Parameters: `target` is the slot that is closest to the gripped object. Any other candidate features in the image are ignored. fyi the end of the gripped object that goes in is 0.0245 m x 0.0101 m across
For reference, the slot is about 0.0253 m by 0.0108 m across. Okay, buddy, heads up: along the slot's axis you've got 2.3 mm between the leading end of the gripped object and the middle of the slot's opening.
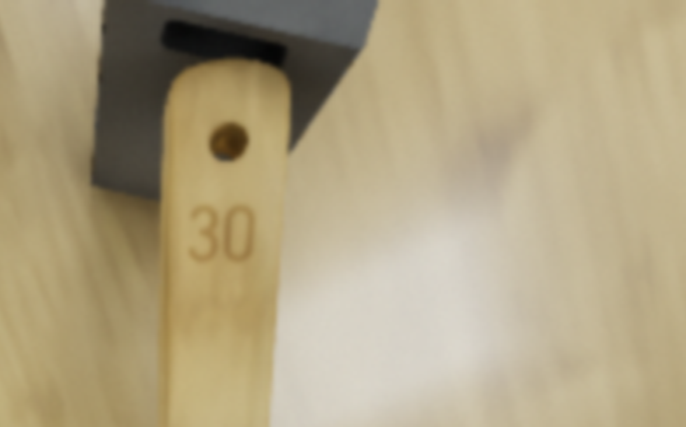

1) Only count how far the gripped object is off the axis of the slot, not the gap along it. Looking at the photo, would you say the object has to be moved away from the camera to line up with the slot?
No
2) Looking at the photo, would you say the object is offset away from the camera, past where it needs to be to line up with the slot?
Yes
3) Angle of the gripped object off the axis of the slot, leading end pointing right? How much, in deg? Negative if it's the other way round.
-13
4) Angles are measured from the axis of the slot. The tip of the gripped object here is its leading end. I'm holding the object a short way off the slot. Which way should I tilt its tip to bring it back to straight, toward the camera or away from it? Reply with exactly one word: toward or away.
toward
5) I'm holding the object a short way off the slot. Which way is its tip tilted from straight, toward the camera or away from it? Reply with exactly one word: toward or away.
away
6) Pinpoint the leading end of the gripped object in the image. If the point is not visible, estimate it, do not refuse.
[227, 70]
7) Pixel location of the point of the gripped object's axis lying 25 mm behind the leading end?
[221, 197]
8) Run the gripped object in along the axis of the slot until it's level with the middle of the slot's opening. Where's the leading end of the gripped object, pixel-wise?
[230, 57]
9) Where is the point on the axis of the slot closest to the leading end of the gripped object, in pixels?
[219, 60]
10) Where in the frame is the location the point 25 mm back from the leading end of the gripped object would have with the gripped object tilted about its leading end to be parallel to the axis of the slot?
[191, 206]
